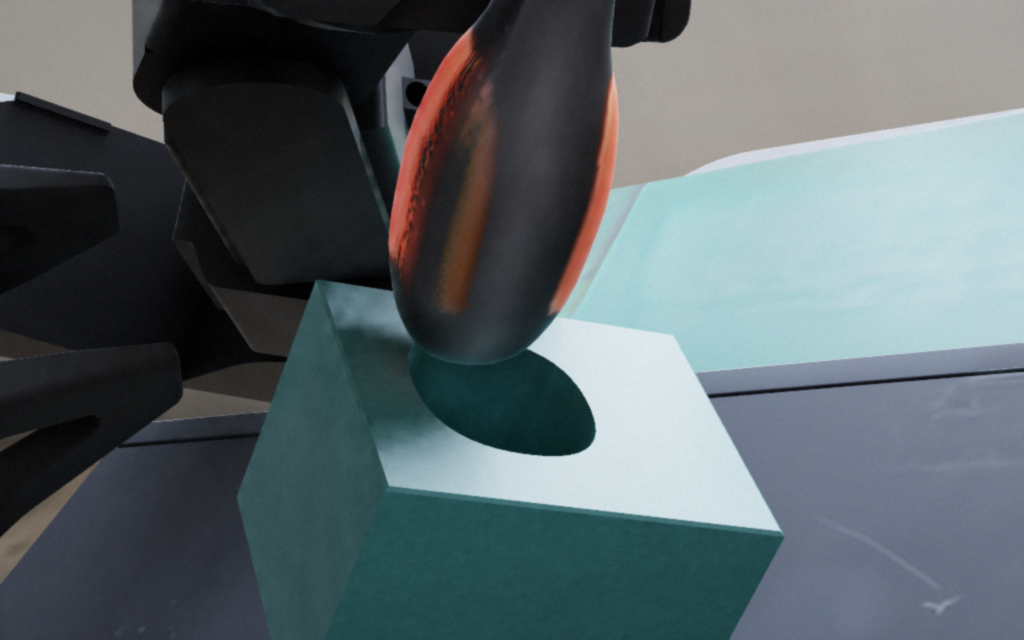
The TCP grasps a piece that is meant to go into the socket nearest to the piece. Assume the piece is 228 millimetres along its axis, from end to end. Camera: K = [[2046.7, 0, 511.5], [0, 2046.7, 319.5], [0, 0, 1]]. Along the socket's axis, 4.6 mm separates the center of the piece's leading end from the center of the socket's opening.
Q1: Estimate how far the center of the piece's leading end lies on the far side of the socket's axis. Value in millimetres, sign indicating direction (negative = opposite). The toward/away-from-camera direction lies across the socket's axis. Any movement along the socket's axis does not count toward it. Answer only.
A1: +2.9
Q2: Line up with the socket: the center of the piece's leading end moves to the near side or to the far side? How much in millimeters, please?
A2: near side, 2.9 mm
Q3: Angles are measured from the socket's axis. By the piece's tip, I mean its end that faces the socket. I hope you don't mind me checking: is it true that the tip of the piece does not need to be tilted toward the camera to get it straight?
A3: No
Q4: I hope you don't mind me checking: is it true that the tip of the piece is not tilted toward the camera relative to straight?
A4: Yes
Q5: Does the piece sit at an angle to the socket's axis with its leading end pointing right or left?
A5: right
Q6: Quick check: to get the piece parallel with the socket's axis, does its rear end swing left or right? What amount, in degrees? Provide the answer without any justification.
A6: right, 5°
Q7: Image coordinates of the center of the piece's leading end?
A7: (457, 338)
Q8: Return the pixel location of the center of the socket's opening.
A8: (502, 393)
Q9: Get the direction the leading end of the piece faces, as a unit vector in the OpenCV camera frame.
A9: [-0.24, 0.78, 0.57]
